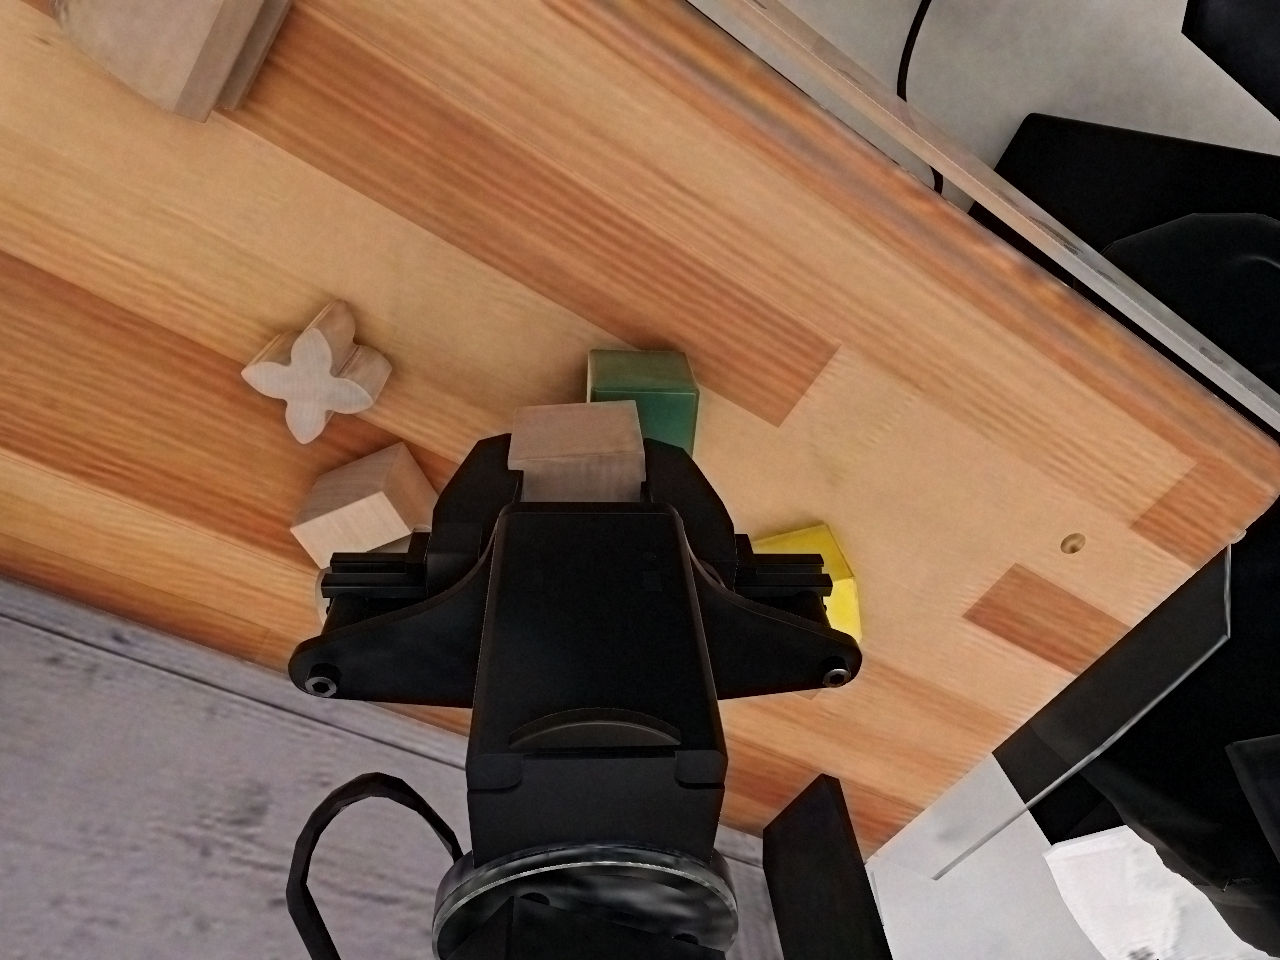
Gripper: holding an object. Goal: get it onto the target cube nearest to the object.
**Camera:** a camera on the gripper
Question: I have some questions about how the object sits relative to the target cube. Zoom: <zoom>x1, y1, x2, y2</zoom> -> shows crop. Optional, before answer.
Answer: <zoom>330, 190, 740, 600</zoom>
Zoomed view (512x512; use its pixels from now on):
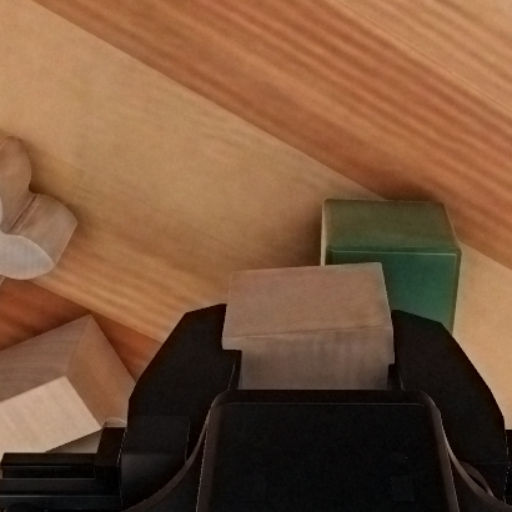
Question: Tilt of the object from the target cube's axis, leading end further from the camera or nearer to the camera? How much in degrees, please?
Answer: 1.2° further
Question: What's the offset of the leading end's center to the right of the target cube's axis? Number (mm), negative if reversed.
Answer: -16.8
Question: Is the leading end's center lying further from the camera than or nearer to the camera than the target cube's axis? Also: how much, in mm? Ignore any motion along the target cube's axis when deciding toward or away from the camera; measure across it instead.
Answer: 1.3 mm nearer
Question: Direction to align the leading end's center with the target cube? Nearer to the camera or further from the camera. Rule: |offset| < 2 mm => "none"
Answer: none
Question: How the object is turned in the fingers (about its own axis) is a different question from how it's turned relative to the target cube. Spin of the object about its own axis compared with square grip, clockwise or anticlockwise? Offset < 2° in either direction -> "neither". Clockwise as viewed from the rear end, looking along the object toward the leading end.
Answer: Anticlockwise
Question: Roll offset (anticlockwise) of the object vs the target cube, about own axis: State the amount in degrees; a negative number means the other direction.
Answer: 5.7
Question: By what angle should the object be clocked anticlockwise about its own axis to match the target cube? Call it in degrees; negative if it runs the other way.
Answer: -5.7
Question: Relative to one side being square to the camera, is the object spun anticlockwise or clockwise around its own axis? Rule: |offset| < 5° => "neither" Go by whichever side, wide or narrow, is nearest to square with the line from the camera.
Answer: neither
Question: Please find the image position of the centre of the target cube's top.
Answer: [390, 310]
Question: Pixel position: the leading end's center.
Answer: [311, 329]
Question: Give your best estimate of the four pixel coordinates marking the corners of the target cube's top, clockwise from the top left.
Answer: [325, 245], [463, 249], [449, 370], [321, 367]
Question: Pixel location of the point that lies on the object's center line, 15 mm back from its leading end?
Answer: [312, 364]
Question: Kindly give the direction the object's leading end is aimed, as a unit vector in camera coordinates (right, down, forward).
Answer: [-0.08, -0.48, 0.87]
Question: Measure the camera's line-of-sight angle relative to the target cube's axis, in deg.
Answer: 27.5
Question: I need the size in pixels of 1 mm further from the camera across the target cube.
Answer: 4.1
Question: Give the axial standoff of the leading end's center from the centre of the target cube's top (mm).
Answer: 7.4
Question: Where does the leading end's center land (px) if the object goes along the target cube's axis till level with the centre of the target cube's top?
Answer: [311, 312]
